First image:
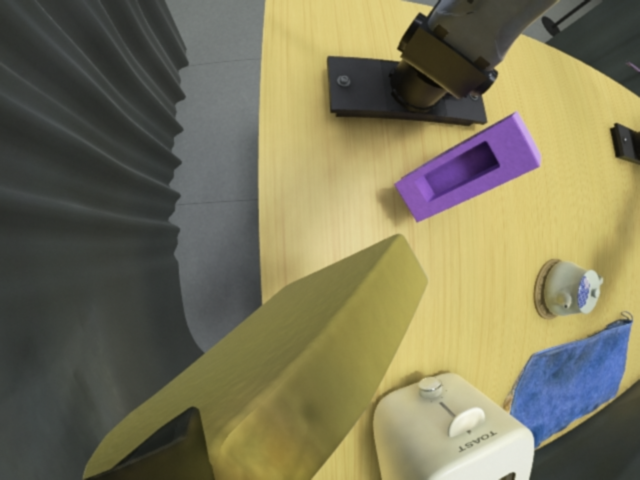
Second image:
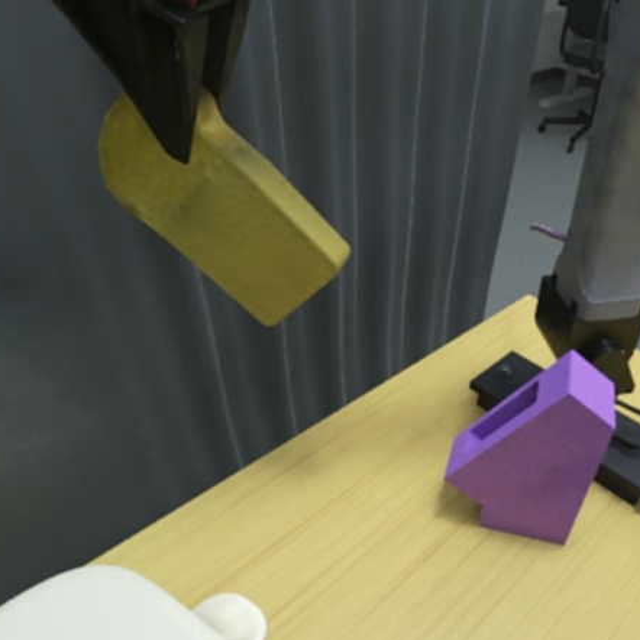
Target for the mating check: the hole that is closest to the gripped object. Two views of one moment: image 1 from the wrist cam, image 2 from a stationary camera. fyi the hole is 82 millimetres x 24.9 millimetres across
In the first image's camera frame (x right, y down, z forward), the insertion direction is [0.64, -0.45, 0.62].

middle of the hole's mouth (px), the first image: [455, 173]
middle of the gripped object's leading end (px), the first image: [348, 281]
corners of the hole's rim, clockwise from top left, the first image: [413, 180], [486, 140], [501, 166], [427, 202]
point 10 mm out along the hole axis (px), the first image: [451, 176]
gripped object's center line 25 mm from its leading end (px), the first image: [323, 310]
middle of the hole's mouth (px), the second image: [499, 418]
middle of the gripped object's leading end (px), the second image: [310, 292]
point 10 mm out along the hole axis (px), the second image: [489, 410]
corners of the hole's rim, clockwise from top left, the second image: [468, 431], [539, 378], [536, 402], [463, 453]
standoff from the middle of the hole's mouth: 161.9 mm
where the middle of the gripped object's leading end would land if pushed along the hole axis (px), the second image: [494, 425]
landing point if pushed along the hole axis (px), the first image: [453, 180]
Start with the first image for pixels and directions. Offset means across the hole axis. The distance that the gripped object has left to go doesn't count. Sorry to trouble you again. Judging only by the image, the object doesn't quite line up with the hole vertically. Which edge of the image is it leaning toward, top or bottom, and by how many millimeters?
Bottom, 6.7 mm
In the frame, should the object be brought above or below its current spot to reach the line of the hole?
Above
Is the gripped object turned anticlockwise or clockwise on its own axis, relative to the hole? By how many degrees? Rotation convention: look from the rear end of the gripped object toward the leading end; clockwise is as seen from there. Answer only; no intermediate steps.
0 degrees
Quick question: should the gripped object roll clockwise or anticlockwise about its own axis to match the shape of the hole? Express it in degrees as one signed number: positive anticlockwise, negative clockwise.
0
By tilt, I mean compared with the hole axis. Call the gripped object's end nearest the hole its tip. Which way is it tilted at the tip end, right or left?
left
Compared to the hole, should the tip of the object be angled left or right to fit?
Right.
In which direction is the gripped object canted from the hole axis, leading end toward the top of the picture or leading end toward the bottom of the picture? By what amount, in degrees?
7 degrees down
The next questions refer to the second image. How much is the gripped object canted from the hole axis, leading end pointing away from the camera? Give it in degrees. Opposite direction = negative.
8
